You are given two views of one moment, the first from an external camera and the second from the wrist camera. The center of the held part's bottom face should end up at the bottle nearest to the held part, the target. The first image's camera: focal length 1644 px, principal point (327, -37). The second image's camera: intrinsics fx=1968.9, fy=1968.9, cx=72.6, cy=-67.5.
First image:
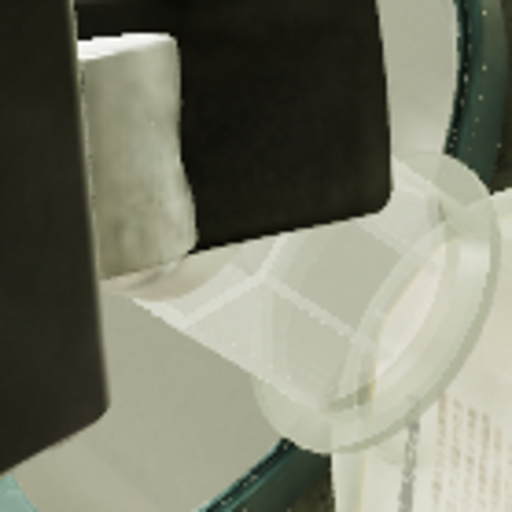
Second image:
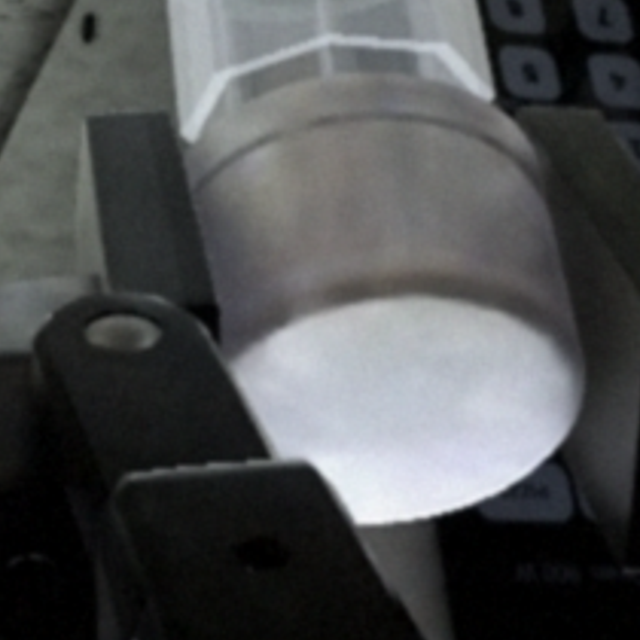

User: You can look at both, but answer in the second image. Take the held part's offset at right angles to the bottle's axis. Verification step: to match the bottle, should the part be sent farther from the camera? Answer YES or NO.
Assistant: NO
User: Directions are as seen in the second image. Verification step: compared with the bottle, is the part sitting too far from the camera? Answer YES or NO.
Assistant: YES
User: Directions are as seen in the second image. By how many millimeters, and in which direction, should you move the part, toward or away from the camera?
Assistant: 3 mm toward the camera
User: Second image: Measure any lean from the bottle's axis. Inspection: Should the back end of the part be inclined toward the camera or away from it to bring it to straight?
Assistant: The back end should be inclined 13° away from the camera.
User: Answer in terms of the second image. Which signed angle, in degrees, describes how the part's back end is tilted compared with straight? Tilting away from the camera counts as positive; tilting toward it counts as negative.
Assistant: -13°
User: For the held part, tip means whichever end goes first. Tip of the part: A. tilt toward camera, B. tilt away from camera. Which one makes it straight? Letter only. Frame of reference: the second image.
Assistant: A
